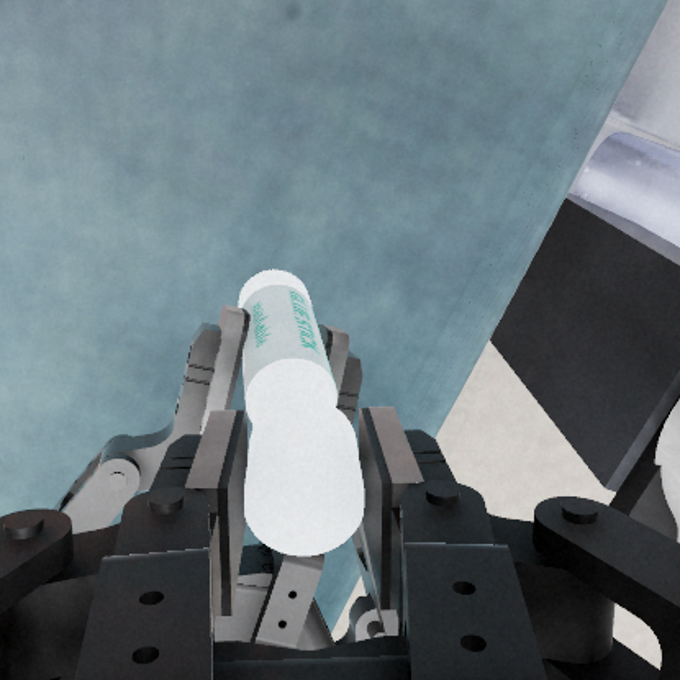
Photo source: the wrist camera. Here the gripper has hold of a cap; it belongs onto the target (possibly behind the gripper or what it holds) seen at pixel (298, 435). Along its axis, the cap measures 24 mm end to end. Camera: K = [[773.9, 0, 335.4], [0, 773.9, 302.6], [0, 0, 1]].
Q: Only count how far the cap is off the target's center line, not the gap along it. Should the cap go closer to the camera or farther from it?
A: Farther

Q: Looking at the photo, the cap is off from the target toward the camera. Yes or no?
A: Yes

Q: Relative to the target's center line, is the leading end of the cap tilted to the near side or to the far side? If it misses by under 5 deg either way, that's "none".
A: far side

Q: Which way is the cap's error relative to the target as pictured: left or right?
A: Right
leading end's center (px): [303, 447]
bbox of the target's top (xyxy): [253, 397, 341, 472]
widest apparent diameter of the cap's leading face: 107 px
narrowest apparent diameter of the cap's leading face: 96 px
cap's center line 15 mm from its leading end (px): [304, 481]
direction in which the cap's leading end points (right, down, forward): [-0.05, -0.28, 0.96]
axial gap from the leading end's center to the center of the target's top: 7.7 mm
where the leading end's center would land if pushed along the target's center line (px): [299, 428]
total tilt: 8 deg
